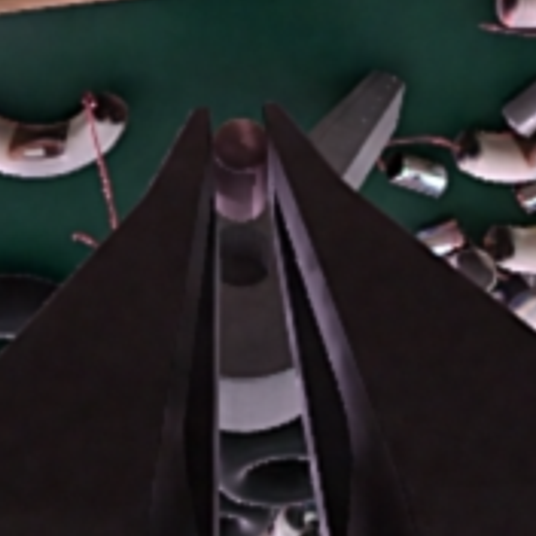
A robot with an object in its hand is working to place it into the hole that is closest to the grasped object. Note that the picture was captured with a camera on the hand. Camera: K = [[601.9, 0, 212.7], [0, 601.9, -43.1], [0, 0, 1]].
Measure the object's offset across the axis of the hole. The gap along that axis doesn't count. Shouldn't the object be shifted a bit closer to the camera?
No
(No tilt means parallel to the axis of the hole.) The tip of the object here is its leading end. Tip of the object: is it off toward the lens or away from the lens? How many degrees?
Away from the lens, 10.2°
